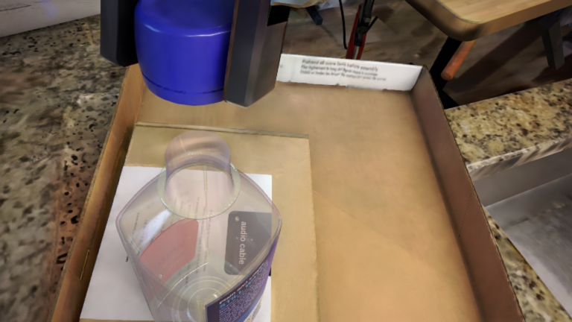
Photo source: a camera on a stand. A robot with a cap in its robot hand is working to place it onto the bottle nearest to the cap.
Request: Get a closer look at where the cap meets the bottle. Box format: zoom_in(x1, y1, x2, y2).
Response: zoom_in(60, 0, 310, 250)
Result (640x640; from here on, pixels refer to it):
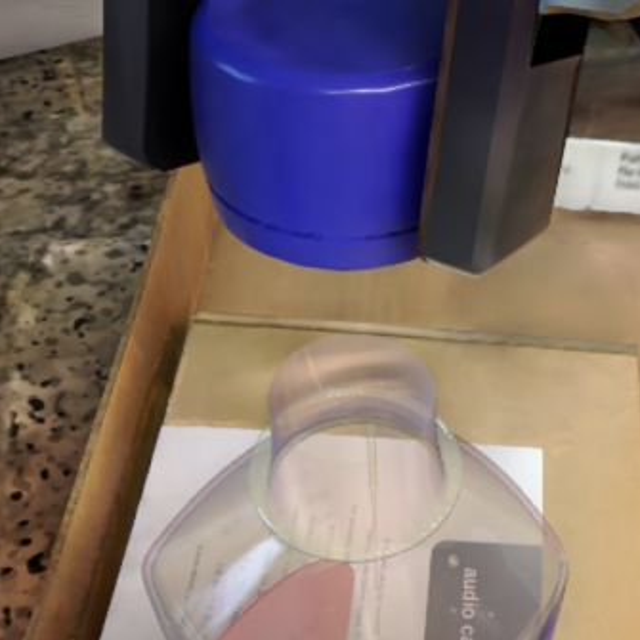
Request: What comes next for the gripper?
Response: Tilt the cap's top 8° towards the camera, pivoting on its leading end. Move the cap 3.4 mm towards the camera. Then guide it straight on.
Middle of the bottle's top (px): (353,394)
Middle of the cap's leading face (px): (347,196)
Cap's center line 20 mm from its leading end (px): (338,30)
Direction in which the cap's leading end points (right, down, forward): [-0.11, 0.71, 0.70]
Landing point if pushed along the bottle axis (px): (356,374)
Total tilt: 8°
